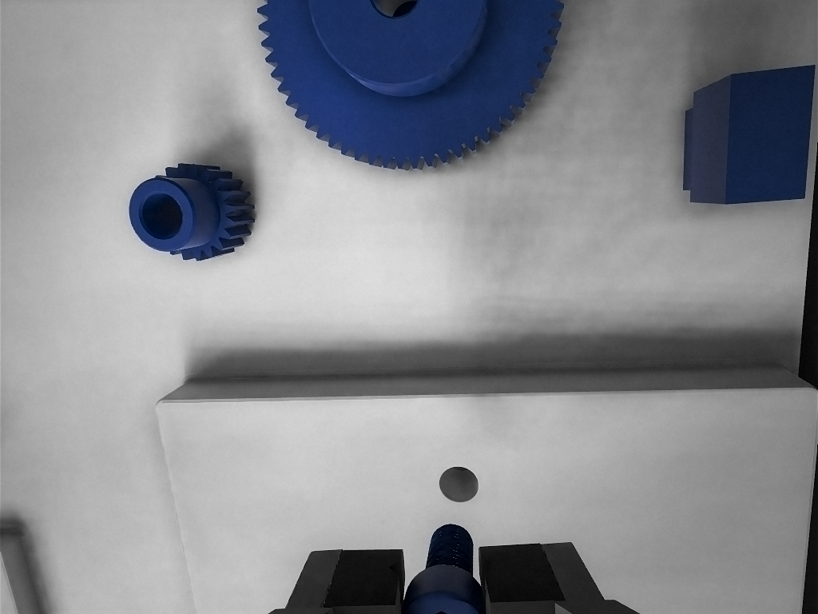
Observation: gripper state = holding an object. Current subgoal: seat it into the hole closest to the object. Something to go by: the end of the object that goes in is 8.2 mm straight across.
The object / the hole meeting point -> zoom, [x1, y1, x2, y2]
[330, 344, 600, 614]
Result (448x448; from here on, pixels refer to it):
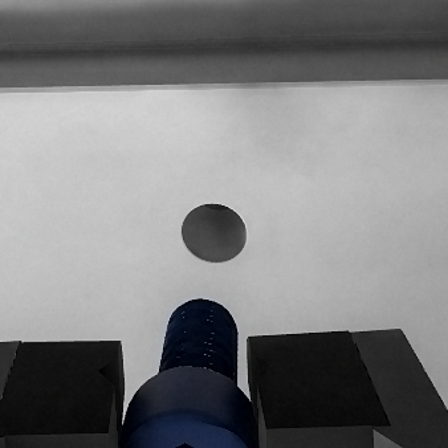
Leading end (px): (202, 331)
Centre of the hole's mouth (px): (214, 233)
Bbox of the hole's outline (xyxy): [182, 204, 246, 262]
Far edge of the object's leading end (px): (198, 366)
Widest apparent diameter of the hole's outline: 65 px
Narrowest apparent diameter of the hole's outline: 56 px
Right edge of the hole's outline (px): (246, 238)
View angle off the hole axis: 32 degrees
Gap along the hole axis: 21.7 mm
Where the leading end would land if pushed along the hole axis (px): (212, 229)

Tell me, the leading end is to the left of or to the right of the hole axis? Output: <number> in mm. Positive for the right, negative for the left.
-0.3

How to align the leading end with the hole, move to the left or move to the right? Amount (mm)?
Right, 0.3 mm

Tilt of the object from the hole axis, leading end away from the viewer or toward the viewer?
Away
